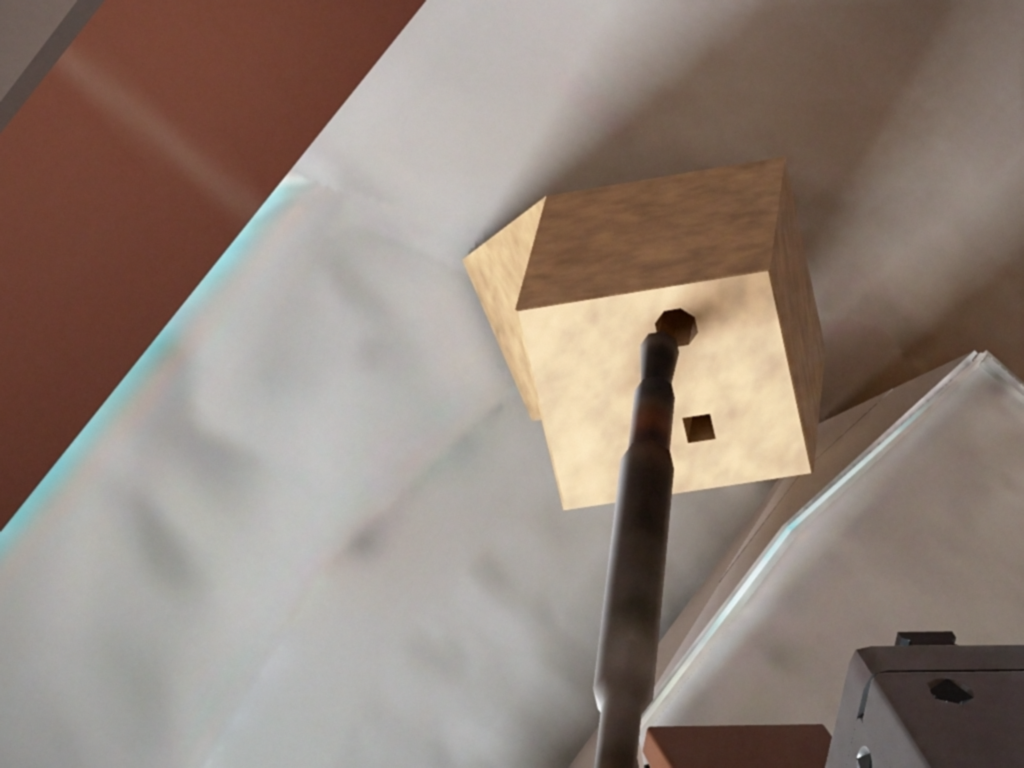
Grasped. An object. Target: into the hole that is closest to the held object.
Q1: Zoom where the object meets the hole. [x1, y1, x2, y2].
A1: [580, 280, 740, 440]
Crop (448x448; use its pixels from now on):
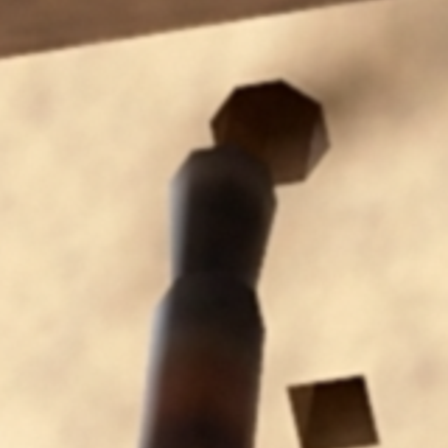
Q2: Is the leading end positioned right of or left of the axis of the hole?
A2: left
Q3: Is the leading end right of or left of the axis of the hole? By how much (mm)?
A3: left, 2.3 mm
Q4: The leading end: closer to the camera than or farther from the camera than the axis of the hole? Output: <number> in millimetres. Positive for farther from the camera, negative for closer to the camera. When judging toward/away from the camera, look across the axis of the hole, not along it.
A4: +2.2
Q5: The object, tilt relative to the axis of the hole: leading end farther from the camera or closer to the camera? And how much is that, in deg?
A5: 0 degrees
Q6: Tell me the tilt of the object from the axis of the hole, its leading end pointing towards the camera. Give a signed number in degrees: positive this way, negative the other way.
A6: 0
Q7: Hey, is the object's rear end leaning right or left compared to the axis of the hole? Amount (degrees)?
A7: right, 2 degrees
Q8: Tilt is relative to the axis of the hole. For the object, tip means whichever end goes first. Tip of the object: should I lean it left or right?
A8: Right.
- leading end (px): (223,185)
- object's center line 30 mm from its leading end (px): (202,390)
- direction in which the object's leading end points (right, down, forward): [0.08, -0.42, 0.90]
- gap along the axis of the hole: 4.2 mm
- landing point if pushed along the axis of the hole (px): (229,158)
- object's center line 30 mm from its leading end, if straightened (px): (185,391)
